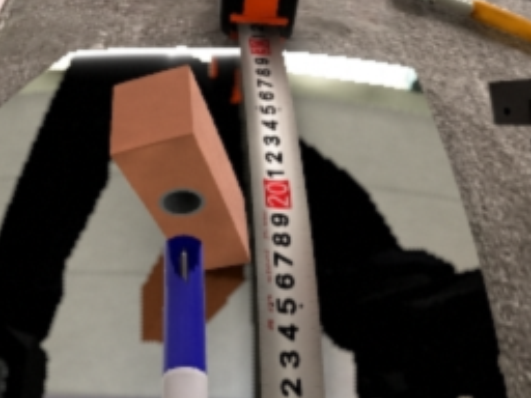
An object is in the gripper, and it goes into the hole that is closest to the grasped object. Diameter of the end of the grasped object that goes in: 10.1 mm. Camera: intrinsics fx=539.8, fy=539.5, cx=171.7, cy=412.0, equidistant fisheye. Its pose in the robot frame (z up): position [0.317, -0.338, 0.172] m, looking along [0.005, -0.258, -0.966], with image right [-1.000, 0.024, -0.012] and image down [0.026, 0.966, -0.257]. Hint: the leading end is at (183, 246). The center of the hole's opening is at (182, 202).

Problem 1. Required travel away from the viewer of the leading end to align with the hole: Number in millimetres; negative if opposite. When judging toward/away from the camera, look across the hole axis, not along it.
4
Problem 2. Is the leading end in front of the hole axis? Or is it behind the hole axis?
In front
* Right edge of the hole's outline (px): (201, 202)
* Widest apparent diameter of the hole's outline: 38 px
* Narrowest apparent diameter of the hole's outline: 22 px
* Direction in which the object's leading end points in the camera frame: [0.00, -0.93, 0.36]
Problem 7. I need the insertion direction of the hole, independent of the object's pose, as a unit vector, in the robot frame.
[0.00, -1.00, 0.00]
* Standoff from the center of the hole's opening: 18 mm
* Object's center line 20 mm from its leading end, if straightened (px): (186, 313)
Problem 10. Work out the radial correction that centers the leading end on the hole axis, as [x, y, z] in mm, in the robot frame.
[-0.2, 0.0, -3.9]
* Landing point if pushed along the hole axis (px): (181, 194)
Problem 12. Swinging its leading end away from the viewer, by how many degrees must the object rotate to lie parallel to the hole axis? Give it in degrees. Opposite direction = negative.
-6
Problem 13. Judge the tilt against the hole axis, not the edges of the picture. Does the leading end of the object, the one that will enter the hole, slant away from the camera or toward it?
away
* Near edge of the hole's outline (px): (181, 191)
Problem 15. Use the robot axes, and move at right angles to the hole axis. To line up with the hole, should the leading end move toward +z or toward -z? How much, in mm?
4 mm -z
